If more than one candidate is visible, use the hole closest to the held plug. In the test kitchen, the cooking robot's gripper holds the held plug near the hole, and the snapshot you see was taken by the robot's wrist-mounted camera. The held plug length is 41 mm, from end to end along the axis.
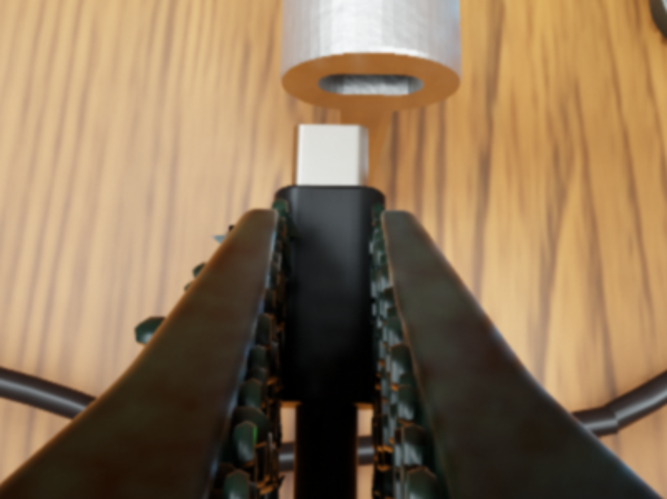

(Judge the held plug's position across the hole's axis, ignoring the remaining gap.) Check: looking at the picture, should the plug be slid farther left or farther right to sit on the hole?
Farther right

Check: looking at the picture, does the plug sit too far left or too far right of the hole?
Too far left

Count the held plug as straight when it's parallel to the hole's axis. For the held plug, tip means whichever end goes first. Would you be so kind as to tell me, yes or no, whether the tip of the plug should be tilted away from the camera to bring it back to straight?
No

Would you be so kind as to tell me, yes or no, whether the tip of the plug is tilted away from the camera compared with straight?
Yes

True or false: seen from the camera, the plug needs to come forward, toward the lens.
False

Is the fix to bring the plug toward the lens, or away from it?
Away from the lens, 7.3 mm.
